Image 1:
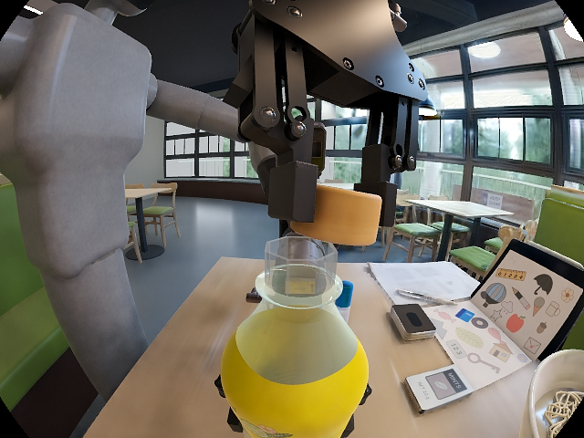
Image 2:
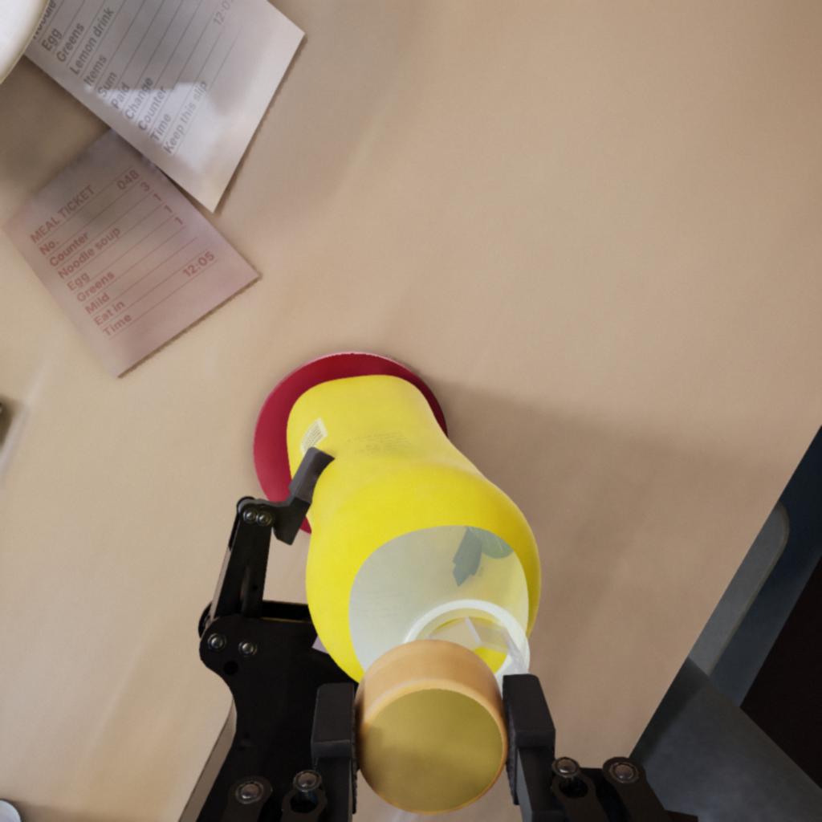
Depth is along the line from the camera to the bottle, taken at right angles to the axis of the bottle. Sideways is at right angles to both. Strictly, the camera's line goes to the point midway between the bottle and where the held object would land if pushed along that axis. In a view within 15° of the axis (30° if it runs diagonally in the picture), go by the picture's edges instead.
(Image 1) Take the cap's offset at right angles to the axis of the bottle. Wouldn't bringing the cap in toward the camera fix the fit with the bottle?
Yes

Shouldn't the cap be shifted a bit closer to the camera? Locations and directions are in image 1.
Yes

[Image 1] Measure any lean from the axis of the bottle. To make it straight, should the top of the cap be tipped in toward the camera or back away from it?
It should be tipped 5 degrees in toward the camera.

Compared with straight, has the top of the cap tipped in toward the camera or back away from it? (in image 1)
It has tipped 5 degrees back away from the camera.

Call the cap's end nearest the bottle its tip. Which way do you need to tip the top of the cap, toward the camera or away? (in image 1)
toward

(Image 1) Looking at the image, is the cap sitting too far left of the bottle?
No

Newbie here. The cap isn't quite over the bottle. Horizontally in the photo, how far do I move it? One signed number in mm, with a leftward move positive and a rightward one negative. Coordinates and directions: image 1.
+11.1 mm

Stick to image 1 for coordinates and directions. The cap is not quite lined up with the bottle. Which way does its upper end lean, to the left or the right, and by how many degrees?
To the right, 6°

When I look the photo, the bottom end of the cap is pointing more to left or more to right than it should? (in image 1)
left

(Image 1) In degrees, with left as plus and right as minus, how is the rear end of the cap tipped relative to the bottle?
-6°
